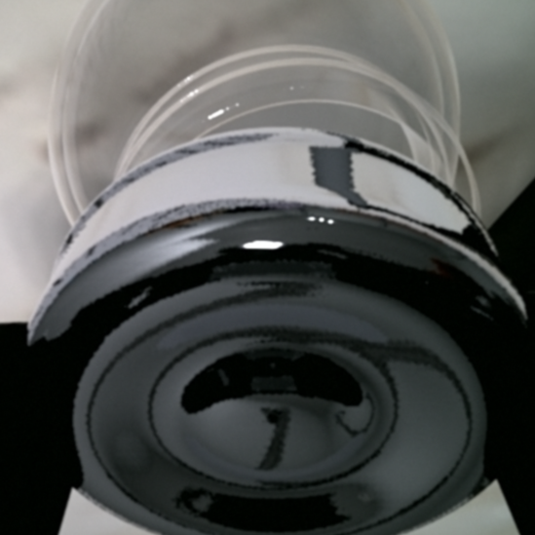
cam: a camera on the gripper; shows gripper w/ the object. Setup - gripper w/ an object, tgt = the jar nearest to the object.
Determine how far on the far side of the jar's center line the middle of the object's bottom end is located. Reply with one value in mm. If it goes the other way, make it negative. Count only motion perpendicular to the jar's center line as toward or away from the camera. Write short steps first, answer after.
Leading end at [270, 343], jar at [296, 279]
Gap along the axis ≈ 6.2 mm
Pushed straight on, it lands at [263, 312]
Its miss has a component of 22.6 px farther from the camera
Scale that way ≈ 6.18 px/mm
Offset = 22.6 / 6.18 = 3.7 mm
=> 3.7
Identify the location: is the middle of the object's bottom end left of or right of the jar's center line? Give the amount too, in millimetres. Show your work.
Leading end at [270, 343], jar at [296, 279]
Gap along the axis ≈ 6.2 mm
Pushed straight on, it lands at [263, 312]
Its miss has a component of 39.8 px left
Scale that way ≈ 7.79 px/mm
Offset = 39.8 / 7.79 = 5.1 mm
=> 5.1 mm left
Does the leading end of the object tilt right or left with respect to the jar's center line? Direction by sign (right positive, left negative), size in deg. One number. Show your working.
Leading end at [270, 343]
10 mm back along its center line: [272, 407]
If it were straight, that would be at [284, 405]
The difference has a component of 12.3 px left
At about 9.41 px/mm, that's 12.3 / 9.41 = 1.3 mm
Its tail end leans asin(1.3 / 10) = 7° that way, so its leading end points right
=> 7
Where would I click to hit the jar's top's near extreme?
[248, 87]
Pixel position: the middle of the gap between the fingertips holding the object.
[270, 346]
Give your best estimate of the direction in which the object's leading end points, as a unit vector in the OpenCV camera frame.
[0.04, -0.62, 0.78]
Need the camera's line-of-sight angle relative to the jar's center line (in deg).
36
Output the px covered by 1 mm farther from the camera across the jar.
6.4
